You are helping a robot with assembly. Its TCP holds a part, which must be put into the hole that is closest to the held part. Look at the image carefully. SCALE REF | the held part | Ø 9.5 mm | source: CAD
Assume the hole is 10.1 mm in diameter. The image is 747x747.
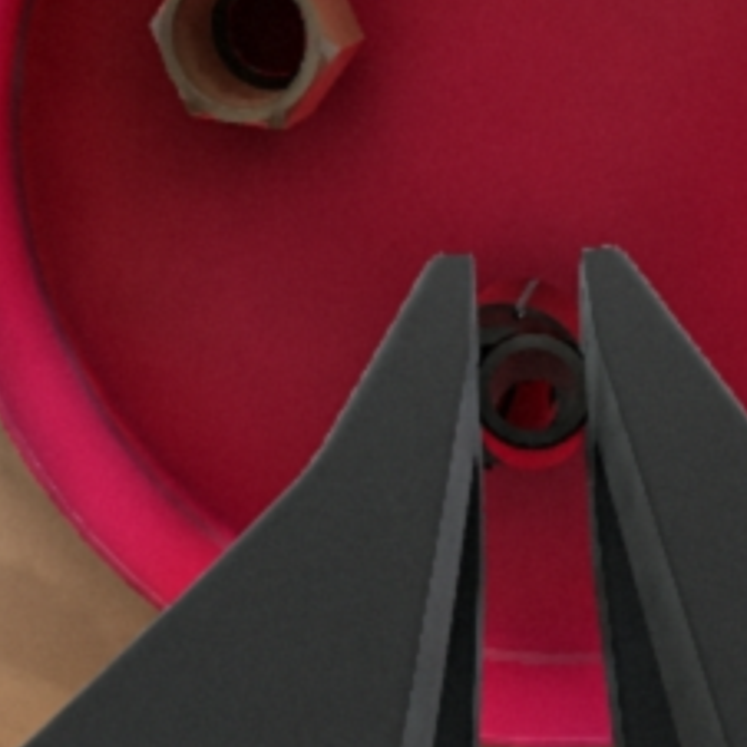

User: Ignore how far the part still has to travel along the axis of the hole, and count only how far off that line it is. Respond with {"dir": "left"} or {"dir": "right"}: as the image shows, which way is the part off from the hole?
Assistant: {"dir": "right"}

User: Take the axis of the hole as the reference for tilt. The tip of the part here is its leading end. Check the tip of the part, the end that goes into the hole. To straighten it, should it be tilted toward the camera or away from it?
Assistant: Toward the camera

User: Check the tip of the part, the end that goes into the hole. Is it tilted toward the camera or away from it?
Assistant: Away from it

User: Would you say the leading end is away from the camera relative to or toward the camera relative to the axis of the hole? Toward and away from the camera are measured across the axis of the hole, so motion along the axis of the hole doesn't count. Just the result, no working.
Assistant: Toward

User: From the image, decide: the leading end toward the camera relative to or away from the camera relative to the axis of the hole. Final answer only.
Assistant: Toward
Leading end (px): (532, 415)
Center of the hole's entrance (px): (500, 396)
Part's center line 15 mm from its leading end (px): (533, 389)
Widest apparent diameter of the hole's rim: 114 px
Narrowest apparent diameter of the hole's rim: 102 px
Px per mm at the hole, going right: 11.1
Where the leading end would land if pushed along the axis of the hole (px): (539, 397)
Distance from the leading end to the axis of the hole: 3.5 mm
